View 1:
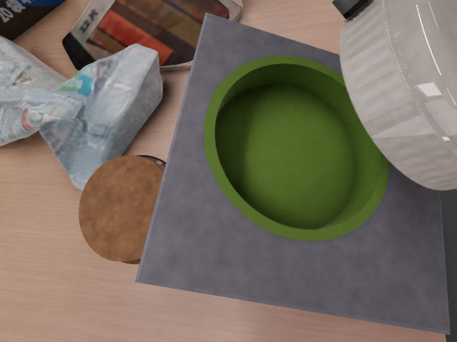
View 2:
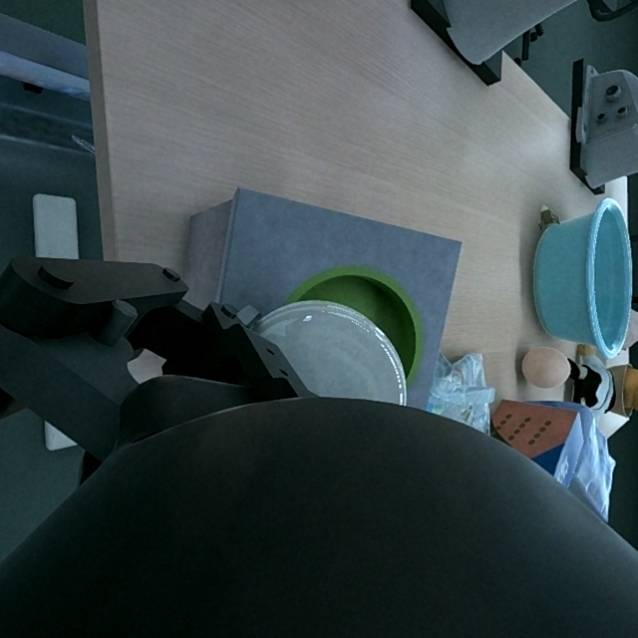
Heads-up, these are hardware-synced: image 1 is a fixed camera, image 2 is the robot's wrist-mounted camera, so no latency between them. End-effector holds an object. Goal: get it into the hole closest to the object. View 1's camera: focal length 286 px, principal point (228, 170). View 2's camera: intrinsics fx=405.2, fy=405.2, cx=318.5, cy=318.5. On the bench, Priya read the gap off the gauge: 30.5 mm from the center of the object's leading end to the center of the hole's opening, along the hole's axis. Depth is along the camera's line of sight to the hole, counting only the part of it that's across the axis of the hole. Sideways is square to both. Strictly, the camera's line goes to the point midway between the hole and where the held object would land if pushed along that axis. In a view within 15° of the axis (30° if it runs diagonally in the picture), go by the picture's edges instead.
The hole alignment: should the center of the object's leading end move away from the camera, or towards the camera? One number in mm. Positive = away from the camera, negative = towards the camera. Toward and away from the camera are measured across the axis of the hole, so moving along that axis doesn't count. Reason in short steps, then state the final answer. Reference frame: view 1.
View 1: leading end at (412, 91), hole at (302, 139)
View 2: leading end at (314, 383), hole at (350, 348)
Let g be the gap along the axis, d the offset away from view 1's camera, and s the offset downward in view 1
s ≈ 10.4 mm
In view 1 it looks 38.0 mm out along the axis: 0.58 g + 0.82 d - 0.06 s = 38.0
In view 2 it looks 20.1 mm across the axis (down is positive): 0.93 d - 0.37 s = 20.1
Solving: g = 30.2 mm, d = 25.8 mm
So: -25.8
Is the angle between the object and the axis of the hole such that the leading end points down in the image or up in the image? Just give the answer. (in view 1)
Up
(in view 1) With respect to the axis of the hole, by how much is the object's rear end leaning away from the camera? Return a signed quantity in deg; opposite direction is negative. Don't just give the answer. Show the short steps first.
If it were straight, the object would be seen about 54° from end-on
It's seen about 66° from end-on
Its rear end leans 66 - 54 = 12° away from the camera, so its leading end points towards the camera
So: 12
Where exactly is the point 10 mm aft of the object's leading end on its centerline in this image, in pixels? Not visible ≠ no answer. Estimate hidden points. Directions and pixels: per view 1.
(443, 76)
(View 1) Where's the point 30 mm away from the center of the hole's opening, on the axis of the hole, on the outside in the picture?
(344, 103)
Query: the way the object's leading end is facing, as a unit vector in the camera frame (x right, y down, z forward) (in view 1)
[-0.45, 0.26, 0.85]
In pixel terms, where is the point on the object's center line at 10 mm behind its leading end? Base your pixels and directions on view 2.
(315, 390)
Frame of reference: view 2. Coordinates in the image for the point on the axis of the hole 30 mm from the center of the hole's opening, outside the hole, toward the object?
(374, 362)
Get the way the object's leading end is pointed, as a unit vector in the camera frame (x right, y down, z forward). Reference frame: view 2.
[-0.02, -0.13, 0.99]
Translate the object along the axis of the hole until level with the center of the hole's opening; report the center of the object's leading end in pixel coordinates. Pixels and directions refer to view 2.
(298, 365)
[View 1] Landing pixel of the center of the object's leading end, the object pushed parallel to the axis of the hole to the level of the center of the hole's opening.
(356, 129)
